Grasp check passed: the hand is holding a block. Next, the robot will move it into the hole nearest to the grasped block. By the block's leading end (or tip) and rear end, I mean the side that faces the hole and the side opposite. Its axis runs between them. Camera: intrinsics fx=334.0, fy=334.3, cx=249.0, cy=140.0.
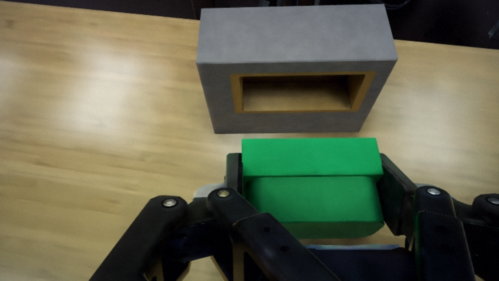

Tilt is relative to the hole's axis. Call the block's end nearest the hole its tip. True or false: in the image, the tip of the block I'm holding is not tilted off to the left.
False
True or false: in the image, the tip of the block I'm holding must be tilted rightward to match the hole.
True
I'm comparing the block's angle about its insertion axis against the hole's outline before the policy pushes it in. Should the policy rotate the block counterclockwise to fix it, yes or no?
Yes.
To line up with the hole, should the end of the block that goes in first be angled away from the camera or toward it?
toward
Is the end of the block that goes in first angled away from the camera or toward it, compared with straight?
away
